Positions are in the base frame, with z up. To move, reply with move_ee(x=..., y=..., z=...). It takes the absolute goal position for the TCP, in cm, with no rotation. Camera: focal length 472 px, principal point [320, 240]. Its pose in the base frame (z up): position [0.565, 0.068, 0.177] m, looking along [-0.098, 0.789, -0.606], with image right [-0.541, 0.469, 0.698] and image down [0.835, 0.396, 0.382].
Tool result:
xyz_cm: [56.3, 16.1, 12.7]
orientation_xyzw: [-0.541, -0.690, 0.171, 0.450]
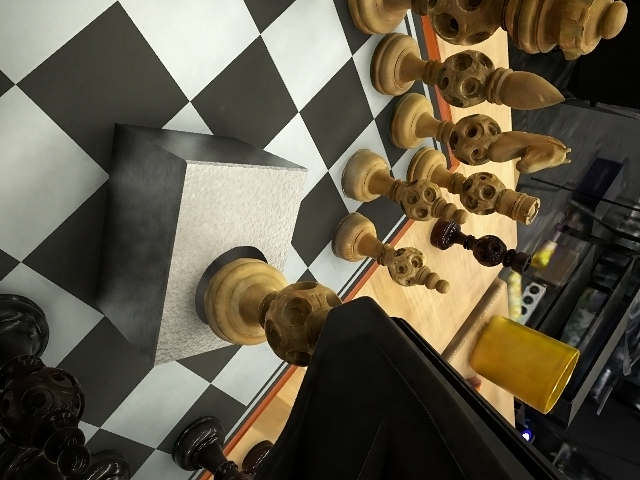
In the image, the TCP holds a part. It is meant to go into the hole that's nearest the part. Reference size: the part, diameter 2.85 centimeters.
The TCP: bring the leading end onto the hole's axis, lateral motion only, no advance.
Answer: move_ee(x=56.1, y=16.0, z=12.7)
